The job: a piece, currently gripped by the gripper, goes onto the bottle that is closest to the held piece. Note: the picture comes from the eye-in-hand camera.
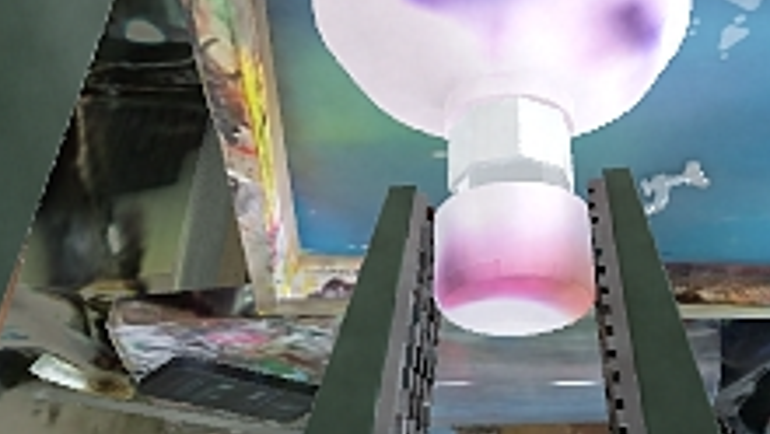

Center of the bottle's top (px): x=511, y=189
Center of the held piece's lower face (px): x=513, y=220
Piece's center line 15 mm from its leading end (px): x=516, y=302
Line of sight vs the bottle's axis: 59°
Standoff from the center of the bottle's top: 5.4 mm
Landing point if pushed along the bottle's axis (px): x=512, y=193
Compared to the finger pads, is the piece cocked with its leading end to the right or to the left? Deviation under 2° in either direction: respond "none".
none
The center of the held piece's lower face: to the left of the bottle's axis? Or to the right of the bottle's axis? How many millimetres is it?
Right, 0.3 mm
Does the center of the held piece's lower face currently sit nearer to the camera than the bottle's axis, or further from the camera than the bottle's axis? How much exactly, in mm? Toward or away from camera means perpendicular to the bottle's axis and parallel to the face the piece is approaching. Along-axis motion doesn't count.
Further, 1.6 mm
